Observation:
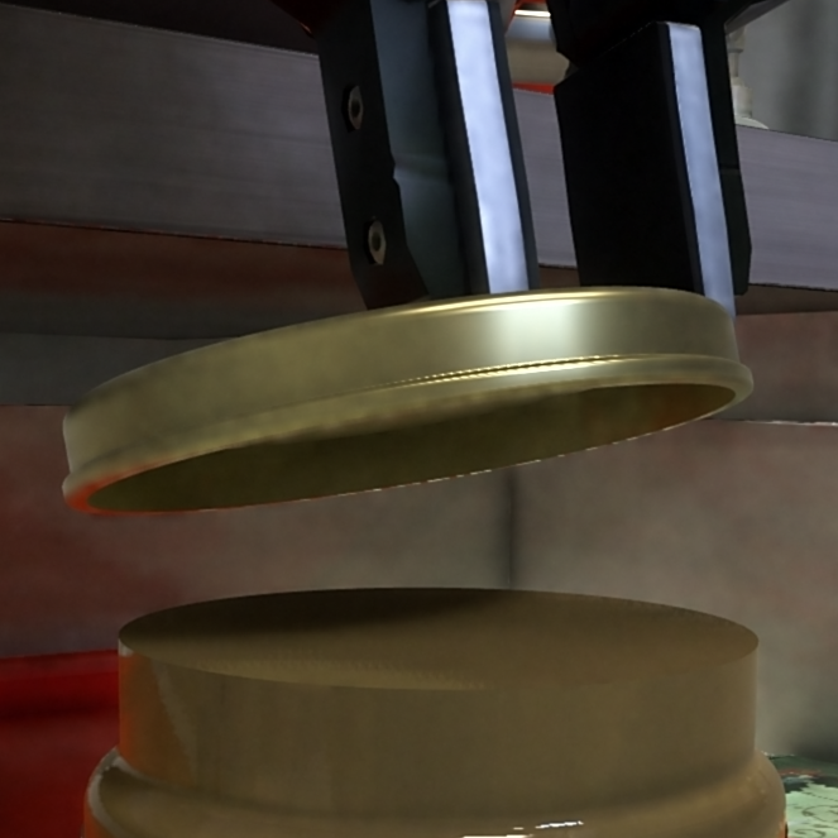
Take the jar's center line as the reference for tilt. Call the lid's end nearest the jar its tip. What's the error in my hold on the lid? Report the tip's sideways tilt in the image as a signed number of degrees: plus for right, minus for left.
11°

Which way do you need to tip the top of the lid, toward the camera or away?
toward

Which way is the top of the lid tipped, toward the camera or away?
away

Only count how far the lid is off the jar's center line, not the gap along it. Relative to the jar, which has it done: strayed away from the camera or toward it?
away

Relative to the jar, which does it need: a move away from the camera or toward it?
toward

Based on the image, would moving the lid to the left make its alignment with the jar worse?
Yes

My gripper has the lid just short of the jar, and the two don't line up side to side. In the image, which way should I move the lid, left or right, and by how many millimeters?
Right, 3.0 mm
